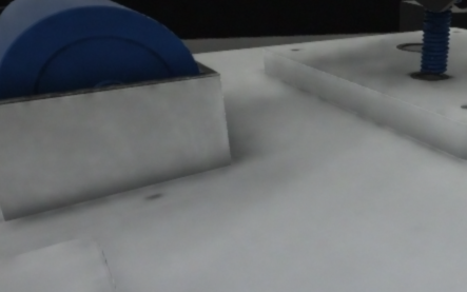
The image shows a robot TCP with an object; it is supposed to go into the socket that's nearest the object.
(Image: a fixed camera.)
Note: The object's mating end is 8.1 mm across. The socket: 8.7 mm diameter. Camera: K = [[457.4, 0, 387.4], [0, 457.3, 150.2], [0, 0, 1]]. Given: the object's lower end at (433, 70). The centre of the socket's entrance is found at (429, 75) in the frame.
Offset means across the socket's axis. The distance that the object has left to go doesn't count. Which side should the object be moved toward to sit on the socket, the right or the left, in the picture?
left
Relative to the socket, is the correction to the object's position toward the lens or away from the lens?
Away from the lens
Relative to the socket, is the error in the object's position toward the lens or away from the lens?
Toward the lens
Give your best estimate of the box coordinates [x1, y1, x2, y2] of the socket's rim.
[415, 72, 443, 79]
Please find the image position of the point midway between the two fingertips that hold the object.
(464, 3)
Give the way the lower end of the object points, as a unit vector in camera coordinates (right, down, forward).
[-0.04, 0.92, 0.38]
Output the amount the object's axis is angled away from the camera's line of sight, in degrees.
78°
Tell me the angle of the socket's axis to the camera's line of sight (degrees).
77°
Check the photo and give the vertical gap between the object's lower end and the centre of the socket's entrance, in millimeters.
2.5 mm
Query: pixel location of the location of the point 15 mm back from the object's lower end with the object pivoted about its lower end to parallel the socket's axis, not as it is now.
(436, 19)
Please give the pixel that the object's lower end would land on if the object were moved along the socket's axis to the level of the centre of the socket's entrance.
(432, 79)
